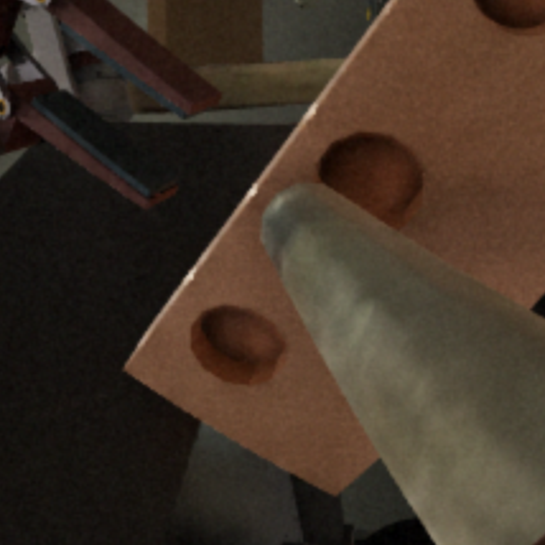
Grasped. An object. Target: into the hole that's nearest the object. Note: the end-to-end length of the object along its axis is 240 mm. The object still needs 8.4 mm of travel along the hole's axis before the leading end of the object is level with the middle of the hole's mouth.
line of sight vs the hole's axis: 22 deg
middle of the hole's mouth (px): [369, 185]
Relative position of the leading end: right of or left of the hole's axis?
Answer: left
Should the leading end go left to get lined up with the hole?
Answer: no
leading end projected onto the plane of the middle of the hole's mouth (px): [310, 215]
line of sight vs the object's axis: 16 deg
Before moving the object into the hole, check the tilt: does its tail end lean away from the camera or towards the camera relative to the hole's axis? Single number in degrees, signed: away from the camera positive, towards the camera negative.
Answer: -17
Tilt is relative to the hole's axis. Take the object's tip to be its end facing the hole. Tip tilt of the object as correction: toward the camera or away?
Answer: As correction, the tip should be tilted 17° toward the camera.
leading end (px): [306, 227]
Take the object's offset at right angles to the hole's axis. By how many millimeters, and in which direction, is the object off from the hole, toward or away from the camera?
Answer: 14.5 mm away from the camera
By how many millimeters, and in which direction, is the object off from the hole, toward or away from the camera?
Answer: 14.5 mm away from the camera
